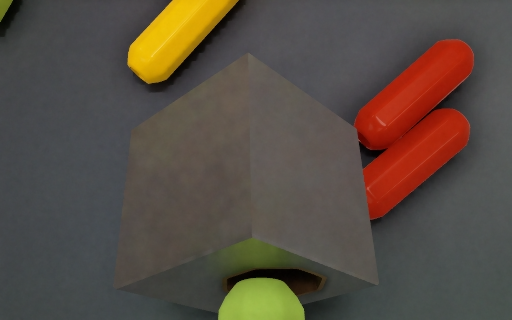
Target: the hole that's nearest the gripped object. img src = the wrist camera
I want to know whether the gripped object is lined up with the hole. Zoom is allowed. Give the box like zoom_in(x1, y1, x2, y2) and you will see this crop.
zoom_in(140, 100, 360, 320)
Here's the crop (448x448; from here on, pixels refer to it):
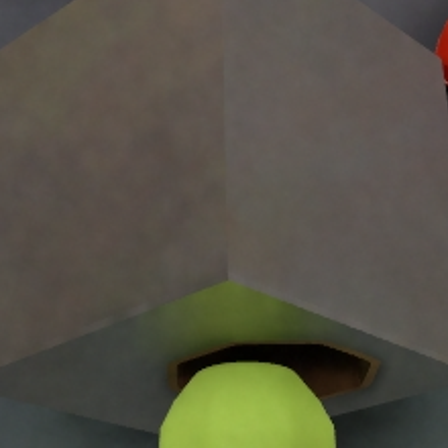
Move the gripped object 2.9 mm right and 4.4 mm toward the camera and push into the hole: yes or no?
No. That move goes the wrong way. Move the gripped object 2.9 mm right and 4.4 mm away from the camera. Then guide it straight in.
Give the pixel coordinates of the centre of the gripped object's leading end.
(245, 376)
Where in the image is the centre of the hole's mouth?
(272, 375)
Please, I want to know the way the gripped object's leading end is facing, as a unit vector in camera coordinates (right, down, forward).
[-0.01, -0.86, 0.51]
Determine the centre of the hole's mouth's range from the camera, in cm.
12.2 cm
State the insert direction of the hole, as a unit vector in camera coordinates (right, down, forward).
[-0.02, -0.86, 0.51]
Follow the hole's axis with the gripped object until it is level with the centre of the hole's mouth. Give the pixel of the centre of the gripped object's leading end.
(245, 364)
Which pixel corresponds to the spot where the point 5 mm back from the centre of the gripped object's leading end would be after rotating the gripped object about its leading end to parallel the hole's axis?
(247, 423)
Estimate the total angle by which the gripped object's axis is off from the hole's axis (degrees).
1
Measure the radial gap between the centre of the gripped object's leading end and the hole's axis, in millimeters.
5.2
